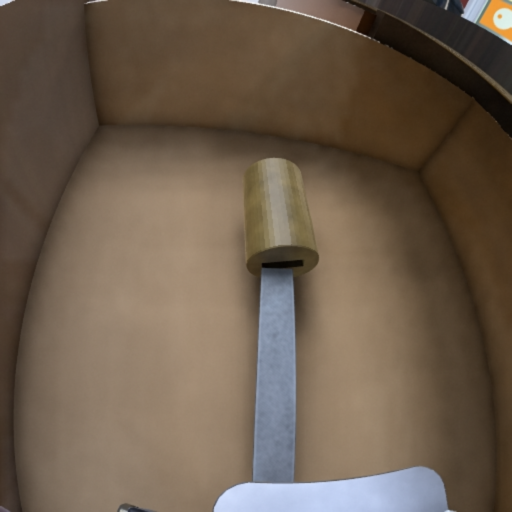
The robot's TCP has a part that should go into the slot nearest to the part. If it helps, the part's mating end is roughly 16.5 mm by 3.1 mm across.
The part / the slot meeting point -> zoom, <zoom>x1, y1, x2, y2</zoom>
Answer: <zoom>190, 240, 360, 410</zoom>
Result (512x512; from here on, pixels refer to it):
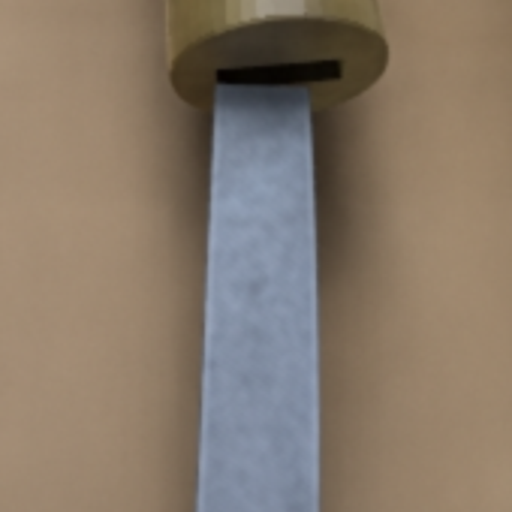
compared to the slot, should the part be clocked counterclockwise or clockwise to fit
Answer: counterclockwise
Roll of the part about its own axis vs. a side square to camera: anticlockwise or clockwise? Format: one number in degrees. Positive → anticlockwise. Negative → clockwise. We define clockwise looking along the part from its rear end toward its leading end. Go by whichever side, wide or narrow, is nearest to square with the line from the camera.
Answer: -5
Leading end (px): (261, 88)
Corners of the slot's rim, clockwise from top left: (215, 69), (345, 58), (341, 79), (217, 89)
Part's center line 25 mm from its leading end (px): (261, 238)
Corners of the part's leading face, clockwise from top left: (214, 82), (310, 86), (307, 93), (213, 90)
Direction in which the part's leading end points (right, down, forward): [0.03, -0.88, 0.48]
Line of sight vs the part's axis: 64 degrees
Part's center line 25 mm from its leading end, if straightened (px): (276, 237)
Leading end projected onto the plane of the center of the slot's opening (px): (260, 76)
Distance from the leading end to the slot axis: 3 mm
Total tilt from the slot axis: 5 degrees
